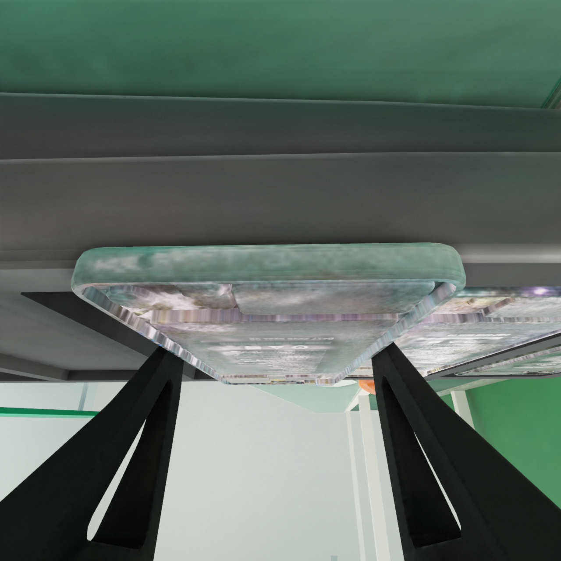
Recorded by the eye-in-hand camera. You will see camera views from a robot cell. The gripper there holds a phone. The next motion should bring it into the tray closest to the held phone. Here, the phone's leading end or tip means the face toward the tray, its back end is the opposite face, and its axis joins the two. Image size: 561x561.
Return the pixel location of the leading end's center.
(277, 345)
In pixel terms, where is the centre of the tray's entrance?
(232, 355)
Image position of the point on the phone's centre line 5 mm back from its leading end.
(277, 356)
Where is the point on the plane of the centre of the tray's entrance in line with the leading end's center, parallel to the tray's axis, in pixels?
(277, 340)
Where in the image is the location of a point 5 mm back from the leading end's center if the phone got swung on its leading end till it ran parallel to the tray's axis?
(277, 356)
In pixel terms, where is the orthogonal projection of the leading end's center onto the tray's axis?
(232, 359)
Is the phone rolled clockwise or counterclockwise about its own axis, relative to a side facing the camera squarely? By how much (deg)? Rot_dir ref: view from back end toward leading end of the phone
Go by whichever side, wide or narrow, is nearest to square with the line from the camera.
Counterclockwise, 1 deg
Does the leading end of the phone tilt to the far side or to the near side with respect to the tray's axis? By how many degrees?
0 deg
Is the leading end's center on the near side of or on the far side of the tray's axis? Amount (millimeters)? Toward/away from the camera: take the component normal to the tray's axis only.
Unclear from this view: probably between 41 mm to the near side and 30 mm to the near side. A closer look or another angle would help.
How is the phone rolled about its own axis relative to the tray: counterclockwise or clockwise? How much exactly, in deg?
Counterclockwise, 1 deg
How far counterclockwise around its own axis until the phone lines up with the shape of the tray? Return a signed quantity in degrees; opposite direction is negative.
-1
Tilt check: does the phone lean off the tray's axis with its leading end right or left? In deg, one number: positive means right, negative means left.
1
